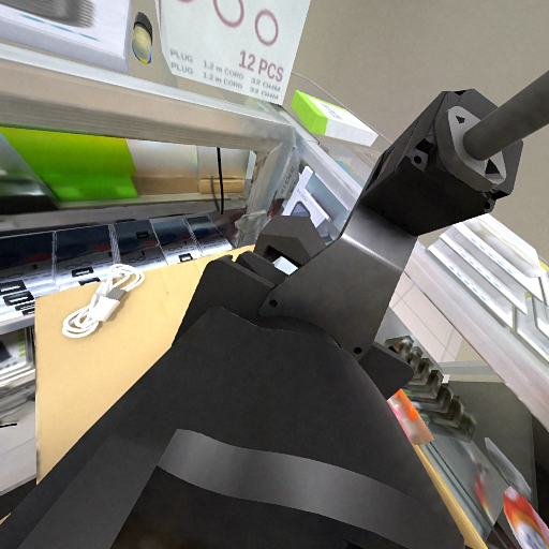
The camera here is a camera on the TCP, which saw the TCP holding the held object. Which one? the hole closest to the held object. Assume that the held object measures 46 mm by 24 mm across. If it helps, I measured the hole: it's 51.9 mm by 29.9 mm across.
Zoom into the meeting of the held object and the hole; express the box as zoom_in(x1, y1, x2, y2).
zoom_in(250, 190, 380, 320)
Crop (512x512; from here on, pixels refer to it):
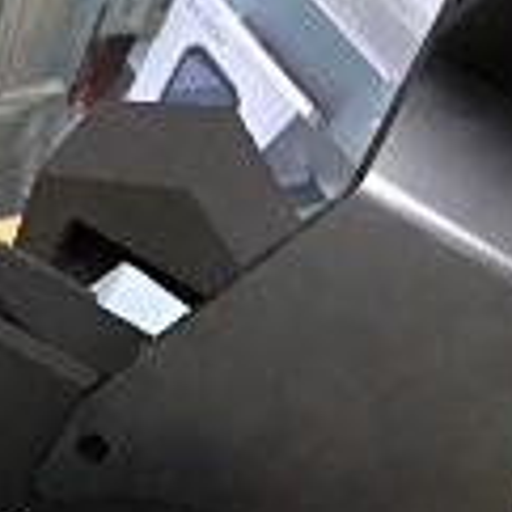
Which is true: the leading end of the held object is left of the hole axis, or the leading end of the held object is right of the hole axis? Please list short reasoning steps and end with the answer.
Leading end at (167, 314), hole at (126, 287)
Gap along the axis ≈ 4.6 mm
Pushed straight in, it lands at (172, 304)
Its miss has a component of 47.9 px right
Scale that way ≈ 3.21 px/mm
Offset = 47.9 / 3.21 = 14.9 mm
Answer: right
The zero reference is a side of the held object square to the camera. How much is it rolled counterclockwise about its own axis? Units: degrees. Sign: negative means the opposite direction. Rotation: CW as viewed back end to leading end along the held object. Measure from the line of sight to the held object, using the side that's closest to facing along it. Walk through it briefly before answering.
Across its leading end, its midline runs from (109, 271) to (222, 355)
Square to the camera, that would run from (100, 283) to (234, 346)
So it's rolled about 21° clockwise
Answer: -21
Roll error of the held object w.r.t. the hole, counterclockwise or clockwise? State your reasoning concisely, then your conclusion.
Across its leading end, its midline runs from (109, 271) to (222, 355)
Matched to the hole, that would run from (103, 278) to (230, 350)
So it's rolled about 13° clockwise
Answer: clockwise
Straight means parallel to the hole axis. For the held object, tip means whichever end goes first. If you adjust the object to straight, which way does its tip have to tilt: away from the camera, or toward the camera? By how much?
Away from the camera, 10 degrees
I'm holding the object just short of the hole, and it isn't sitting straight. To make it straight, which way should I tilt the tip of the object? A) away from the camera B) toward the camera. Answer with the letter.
A
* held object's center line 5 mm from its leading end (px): (161, 327)
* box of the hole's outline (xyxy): [43, 214, 220, 352]
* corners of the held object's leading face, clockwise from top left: (92, 284), (127, 257), (245, 346), (201, 362)
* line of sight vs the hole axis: 48 deg
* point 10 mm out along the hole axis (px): (114, 309)
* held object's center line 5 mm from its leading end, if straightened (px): (161, 325)
